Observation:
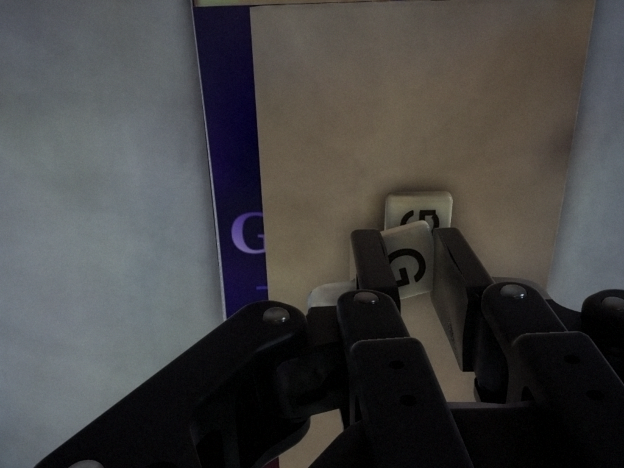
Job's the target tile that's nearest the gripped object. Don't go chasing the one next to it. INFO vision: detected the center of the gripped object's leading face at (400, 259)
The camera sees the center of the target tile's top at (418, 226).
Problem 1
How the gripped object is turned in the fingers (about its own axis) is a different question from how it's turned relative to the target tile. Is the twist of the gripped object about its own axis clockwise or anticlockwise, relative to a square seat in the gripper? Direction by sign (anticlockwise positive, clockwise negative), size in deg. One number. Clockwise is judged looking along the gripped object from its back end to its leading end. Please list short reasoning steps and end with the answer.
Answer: Across its leading end, its midline runs from (366, 269) to (433, 250)
Square in the fingers, that would run from (365, 261) to (434, 258)
So it's rolled about 14° anticlockwise
Answer: 14
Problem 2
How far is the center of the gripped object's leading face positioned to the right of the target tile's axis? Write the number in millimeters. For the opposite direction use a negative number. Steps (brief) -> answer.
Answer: Leading end at (400, 259), target tile at (418, 226)
Gap along the axis ≈ 14.7 mm
Pushed straight on, it lands at (393, 235)
Its miss has a component of 26.7 px to the left
Scale that way ≈ 3.4 px/mm
Offset = 26.7 / 3.4 = 7.9 mm
Answer: -7.9
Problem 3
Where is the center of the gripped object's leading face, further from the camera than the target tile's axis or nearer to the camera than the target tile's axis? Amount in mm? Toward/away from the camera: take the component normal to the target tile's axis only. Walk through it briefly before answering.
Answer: Leading end at (400, 259), target tile at (418, 226)
Gap along the axis ≈ 14.7 mm
Pushed straight on, it lands at (393, 235)
Its miss has a component of 0.7 px further from the camera
Scale that way ≈ 2.97 px/mm
Offset = 0.7 / 2.97 = 0.2 mm
Answer: 0.2 mm further
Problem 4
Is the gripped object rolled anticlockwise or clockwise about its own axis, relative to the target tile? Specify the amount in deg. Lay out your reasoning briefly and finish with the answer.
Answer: Across its leading end, its midline runs from (366, 269) to (433, 250)
Matched to the target tile, that would run from (365, 260) to (434, 258)
So it's rolled about 15° anticlockwise
Answer: 15° anticlockwise
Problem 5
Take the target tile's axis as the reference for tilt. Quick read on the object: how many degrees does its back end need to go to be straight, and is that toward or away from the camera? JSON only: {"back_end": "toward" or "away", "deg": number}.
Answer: {"back_end": "away", "deg": 9}
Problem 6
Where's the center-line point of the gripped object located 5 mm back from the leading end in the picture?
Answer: (403, 266)
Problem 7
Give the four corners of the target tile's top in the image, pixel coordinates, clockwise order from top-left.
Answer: (387, 197), (454, 196), (448, 254), (384, 256)
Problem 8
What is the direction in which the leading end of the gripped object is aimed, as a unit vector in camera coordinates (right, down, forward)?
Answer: [-0.03, -0.30, 0.95]
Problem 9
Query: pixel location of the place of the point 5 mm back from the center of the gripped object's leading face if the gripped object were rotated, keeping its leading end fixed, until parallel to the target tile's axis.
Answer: (402, 268)
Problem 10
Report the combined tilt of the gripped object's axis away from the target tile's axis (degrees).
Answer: 10
